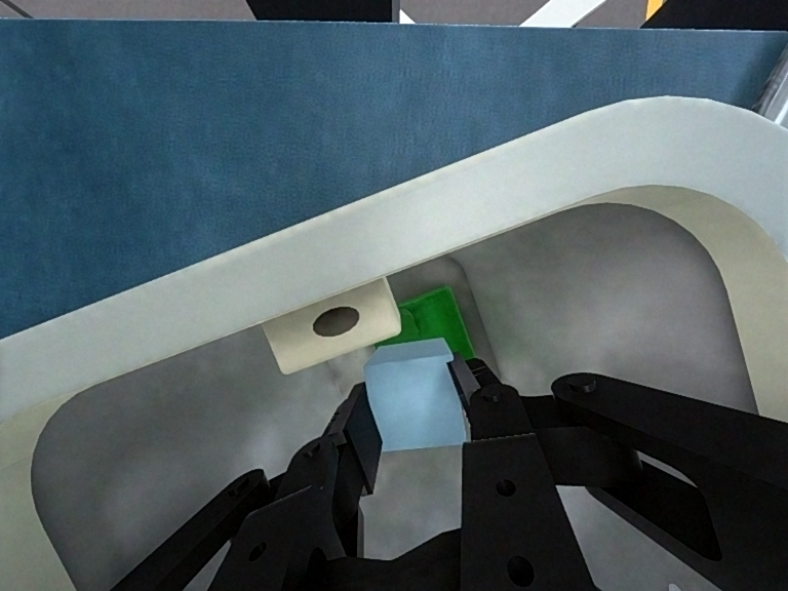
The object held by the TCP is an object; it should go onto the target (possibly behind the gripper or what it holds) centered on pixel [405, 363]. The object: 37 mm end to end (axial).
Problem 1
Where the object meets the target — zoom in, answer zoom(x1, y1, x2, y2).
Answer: zoom(330, 290, 530, 490)
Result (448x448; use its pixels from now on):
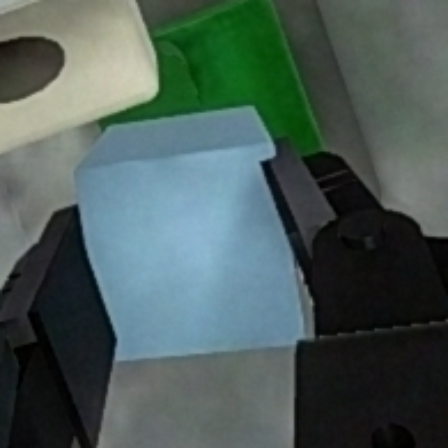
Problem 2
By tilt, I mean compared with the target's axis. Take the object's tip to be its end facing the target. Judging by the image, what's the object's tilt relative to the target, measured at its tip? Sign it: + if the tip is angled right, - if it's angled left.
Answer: 5°
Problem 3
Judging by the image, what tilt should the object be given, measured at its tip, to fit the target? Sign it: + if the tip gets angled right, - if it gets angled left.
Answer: -5°
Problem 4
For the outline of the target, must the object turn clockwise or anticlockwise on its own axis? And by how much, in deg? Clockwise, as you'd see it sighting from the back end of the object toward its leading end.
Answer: anticlockwise, 11 degrees
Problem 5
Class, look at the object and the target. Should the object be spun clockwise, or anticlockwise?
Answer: anticlockwise
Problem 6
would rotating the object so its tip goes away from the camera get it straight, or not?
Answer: no
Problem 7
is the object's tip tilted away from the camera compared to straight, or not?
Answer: yes
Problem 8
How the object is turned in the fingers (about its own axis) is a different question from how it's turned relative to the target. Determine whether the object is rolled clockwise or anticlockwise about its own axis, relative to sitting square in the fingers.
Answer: clockwise
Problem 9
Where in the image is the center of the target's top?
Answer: (169, 163)
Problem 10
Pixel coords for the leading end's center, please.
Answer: (191, 186)
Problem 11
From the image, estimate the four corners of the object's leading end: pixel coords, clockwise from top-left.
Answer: (107, 125), (254, 104), (277, 250), (130, 267)
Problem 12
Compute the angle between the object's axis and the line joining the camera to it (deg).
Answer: 18 degrees
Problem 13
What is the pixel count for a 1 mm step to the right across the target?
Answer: 3.6
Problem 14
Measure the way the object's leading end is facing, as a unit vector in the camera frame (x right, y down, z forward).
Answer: [0.11, -0.01, 0.99]
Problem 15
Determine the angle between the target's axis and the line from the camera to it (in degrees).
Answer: 20 degrees
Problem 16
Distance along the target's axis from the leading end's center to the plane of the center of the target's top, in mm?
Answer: 17.1 mm
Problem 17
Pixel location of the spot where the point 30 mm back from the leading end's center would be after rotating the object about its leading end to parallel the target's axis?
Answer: (203, 251)
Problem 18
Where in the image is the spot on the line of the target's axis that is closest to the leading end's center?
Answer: (171, 188)
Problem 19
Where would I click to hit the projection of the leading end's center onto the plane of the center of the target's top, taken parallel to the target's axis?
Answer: (186, 161)
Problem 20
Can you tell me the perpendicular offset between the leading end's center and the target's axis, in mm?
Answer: 4.8 mm
